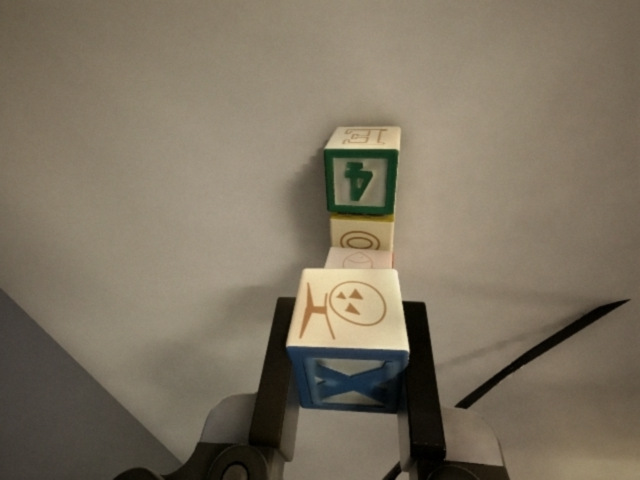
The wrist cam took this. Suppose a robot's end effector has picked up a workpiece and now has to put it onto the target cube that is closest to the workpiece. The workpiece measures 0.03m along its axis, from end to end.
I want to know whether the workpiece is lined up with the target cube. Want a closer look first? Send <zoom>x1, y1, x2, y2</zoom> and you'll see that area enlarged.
<zoom>170, 150, 460, 440</zoom>
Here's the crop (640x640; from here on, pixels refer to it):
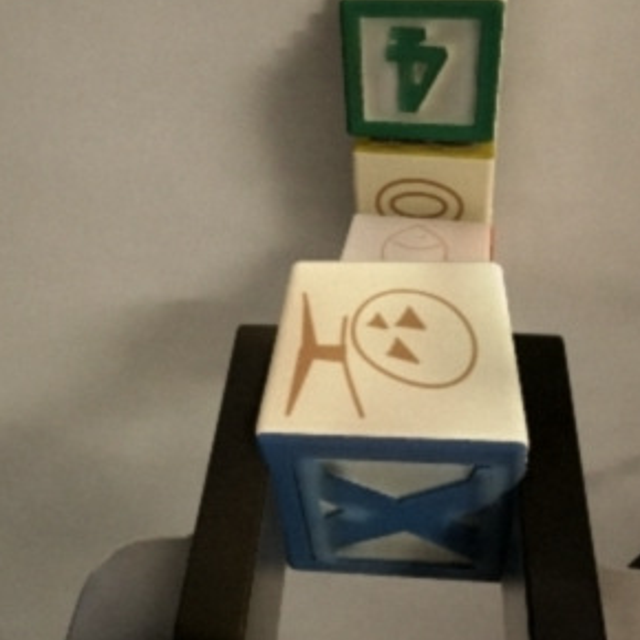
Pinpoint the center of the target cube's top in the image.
(421, 185)
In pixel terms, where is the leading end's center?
(398, 331)
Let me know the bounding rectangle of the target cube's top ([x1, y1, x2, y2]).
[349, 150, 495, 220]
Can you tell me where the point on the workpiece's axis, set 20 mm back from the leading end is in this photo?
(394, 442)
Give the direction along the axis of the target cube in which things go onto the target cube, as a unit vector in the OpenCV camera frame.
[0.21, -0.58, 0.79]
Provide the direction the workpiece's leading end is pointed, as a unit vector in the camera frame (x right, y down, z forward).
[0.11, -0.57, 0.81]
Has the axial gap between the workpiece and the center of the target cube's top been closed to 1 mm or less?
No
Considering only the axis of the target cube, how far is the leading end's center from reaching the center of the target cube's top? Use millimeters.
46.6 mm
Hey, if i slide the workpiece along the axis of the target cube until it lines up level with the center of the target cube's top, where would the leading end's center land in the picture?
(429, 167)
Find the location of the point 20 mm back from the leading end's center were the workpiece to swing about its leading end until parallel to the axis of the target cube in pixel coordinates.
(377, 441)
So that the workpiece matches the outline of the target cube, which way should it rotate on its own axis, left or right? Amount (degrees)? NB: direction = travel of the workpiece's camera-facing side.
1° right
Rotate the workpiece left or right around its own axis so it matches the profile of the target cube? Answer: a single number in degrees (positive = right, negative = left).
1
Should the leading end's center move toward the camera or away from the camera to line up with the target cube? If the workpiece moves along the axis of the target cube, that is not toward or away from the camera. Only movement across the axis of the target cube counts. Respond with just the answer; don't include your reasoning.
Away
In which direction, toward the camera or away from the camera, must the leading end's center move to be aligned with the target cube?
Away
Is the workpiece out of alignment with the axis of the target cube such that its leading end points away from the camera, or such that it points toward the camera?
Away
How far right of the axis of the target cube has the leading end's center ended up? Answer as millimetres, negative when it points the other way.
1.0
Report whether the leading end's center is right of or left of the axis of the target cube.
Right
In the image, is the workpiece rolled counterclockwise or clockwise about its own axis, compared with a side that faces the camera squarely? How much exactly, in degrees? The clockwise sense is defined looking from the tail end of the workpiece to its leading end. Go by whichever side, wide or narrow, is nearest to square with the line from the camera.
4° counterclockwise
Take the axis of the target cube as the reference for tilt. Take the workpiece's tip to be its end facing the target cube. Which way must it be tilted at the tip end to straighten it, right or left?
right
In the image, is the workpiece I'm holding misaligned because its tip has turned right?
No
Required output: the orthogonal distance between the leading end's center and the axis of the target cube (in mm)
4.9
